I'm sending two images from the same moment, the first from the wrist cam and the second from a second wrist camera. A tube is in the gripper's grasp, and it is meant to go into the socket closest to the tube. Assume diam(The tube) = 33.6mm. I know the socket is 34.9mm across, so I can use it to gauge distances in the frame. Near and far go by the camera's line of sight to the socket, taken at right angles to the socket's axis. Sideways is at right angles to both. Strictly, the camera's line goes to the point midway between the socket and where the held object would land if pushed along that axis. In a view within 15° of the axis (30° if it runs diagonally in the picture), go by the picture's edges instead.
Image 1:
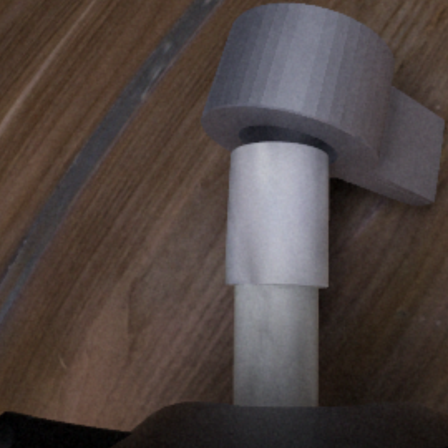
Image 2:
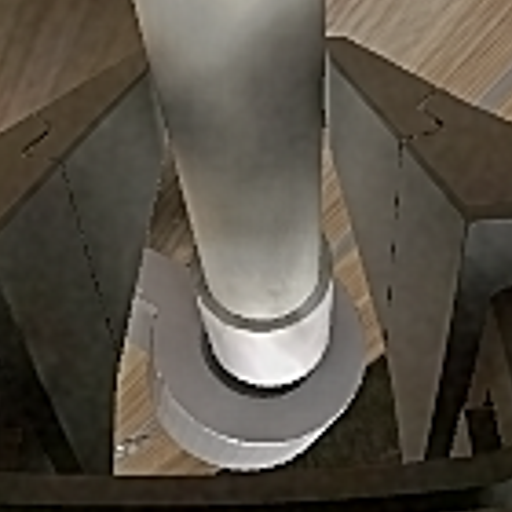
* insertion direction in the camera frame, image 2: [-0.14, 0.53, 0.84]
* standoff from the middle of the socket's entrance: 3.5 mm
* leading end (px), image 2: (269, 329)
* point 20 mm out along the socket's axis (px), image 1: (274, 202)
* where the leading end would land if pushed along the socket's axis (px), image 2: (267, 333)
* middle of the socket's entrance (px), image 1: (287, 147)
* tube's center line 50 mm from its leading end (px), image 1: (276, 304)
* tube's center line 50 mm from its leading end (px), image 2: (260, 254)
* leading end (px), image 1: (279, 156)
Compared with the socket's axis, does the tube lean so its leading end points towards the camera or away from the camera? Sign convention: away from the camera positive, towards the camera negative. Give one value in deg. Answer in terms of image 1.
0
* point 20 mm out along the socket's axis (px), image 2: (272, 314)
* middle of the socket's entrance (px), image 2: (260, 339)
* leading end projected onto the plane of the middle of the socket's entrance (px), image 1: (282, 147)
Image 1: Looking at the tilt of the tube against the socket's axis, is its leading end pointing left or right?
left
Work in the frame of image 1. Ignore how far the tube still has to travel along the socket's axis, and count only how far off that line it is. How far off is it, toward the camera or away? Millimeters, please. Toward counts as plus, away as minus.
-2.0 mm
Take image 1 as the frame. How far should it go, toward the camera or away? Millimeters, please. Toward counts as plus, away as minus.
+2.0 mm
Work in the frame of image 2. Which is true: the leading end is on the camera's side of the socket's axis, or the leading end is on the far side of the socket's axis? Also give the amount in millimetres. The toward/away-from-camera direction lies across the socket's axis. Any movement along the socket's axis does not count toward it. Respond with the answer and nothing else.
far side, 2.6 mm
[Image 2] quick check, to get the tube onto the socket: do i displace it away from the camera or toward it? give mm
toward the camera, 2.6 mm
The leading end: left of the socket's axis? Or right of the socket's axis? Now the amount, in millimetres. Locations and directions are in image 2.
right, 0.9 mm
